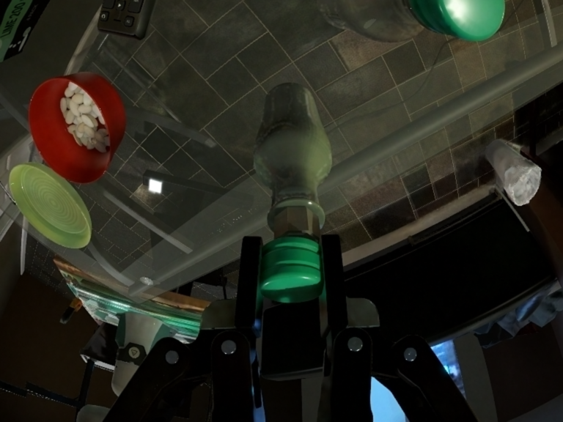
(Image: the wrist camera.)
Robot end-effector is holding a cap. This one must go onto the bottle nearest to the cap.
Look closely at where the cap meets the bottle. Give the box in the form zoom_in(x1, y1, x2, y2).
zoom_in(240, 200, 360, 320)
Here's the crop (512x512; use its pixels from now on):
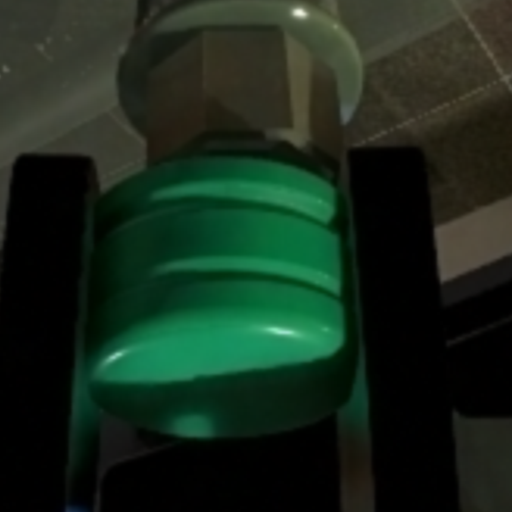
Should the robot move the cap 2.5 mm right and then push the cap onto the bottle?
Not yet. Tilt the cap's rear end 5 degrees towards the camera, pivoting on its leading end. Then make that move, and guide it straight on.
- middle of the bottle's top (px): [245, 196]
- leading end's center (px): [221, 231]
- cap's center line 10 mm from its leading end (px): [222, 325]
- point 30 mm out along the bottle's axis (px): [257, 480]
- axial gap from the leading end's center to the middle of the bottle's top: 4.1 mm
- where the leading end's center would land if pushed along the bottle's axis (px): [220, 198]
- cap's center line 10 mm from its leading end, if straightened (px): [223, 320]
